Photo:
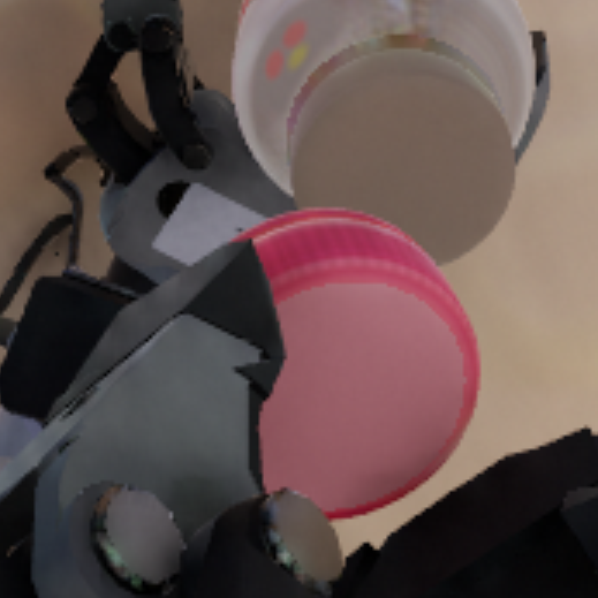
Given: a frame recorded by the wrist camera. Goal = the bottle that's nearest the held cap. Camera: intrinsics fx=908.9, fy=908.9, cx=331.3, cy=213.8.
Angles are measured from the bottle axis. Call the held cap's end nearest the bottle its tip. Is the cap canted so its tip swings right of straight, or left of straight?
Left
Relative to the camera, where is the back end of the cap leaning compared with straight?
Toward the camera
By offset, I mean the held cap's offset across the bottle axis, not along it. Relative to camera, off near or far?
Far
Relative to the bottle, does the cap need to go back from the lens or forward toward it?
Forward toward the lens, 10.6 mm.
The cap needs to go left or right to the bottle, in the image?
Right
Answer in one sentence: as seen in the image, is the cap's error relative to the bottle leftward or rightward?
Its error is leftward.
